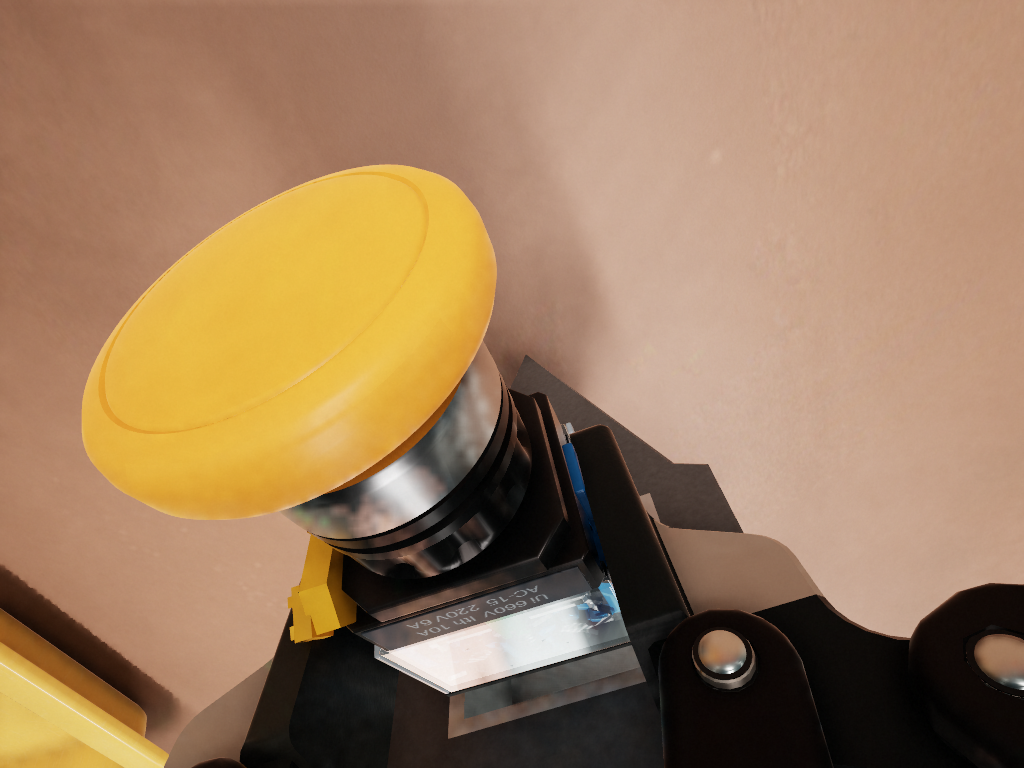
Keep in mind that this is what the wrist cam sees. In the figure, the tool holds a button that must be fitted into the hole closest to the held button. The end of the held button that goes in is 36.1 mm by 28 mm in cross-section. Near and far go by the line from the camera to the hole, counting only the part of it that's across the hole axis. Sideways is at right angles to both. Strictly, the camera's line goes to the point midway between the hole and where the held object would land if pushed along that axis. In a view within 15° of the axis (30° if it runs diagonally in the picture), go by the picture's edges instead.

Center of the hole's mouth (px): (559, 603)
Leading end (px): (532, 589)
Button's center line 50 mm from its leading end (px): (408, 447)
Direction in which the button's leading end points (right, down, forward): [0.33, 0.61, 0.72]
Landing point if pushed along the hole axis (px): (548, 611)
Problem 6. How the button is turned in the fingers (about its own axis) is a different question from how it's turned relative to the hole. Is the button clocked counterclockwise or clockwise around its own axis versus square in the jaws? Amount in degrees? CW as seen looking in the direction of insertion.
Clockwise, 1°
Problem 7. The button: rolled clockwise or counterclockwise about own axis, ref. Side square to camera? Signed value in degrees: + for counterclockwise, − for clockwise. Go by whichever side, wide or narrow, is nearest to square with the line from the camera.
-29
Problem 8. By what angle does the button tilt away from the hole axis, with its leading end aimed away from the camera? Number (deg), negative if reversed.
15
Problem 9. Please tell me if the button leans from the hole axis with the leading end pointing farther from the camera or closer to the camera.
Farther
